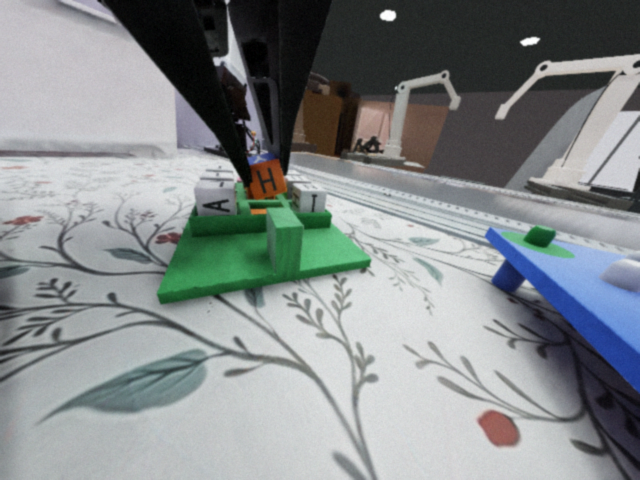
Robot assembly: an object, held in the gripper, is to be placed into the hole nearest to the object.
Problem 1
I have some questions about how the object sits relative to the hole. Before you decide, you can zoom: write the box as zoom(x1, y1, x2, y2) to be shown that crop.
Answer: zoom(230, 140, 330, 240)
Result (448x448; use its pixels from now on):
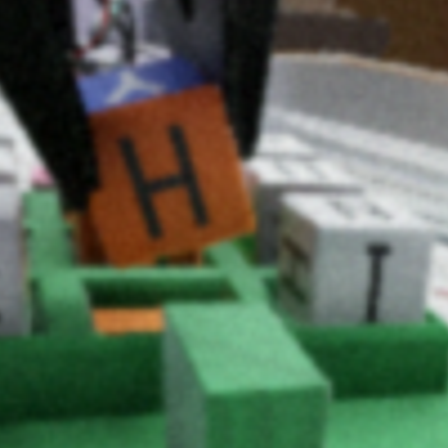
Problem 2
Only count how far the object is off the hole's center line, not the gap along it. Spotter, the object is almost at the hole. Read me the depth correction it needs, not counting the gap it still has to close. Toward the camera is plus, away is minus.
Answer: -4.2 mm
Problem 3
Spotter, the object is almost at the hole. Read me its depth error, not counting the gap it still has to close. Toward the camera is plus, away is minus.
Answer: +4.2 mm
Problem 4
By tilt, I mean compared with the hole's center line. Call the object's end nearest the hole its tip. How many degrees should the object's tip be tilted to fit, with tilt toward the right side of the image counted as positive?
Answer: -16°
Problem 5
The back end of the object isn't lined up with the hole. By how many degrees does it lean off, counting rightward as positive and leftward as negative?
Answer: -16°
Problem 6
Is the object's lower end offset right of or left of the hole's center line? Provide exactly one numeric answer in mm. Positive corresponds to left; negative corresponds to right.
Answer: -1.5
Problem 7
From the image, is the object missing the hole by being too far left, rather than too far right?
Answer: No
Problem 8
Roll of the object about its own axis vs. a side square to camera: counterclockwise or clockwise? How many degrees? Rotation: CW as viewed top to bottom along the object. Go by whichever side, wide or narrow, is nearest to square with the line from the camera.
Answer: Counterclockwise, 2°
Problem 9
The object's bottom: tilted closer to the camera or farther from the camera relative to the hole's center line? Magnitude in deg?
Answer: Farther, 8°
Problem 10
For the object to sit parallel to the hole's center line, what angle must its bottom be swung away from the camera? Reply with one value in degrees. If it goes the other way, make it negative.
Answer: -8
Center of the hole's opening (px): [166, 301]
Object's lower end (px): [176, 227]
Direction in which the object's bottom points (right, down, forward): [0.13, 0.76, 0.63]
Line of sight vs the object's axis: 68°
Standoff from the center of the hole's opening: 12.7 mm
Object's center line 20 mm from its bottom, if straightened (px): [175, 77]
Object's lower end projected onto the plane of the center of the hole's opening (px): [177, 311]
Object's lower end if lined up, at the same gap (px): [165, 219]
